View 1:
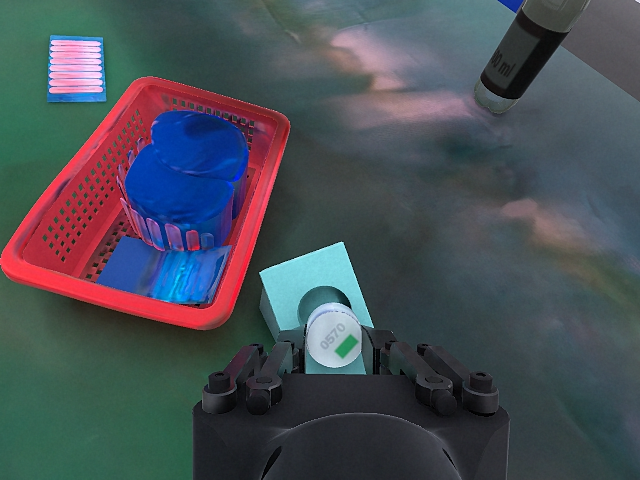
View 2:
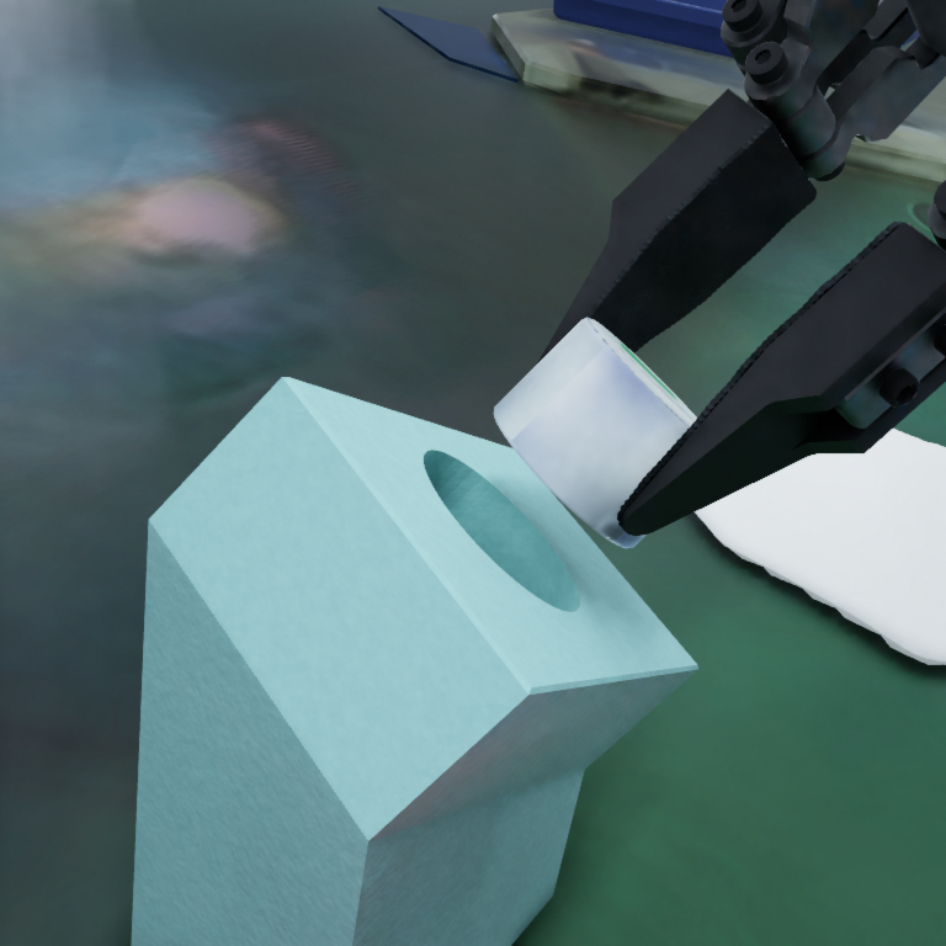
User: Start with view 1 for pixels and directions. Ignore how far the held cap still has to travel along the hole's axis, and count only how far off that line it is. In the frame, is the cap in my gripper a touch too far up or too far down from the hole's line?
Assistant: down

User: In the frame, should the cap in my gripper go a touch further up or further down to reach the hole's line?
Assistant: up

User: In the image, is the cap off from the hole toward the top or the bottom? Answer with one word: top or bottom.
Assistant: bottom

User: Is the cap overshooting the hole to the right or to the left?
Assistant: right

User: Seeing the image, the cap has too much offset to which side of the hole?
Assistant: The right
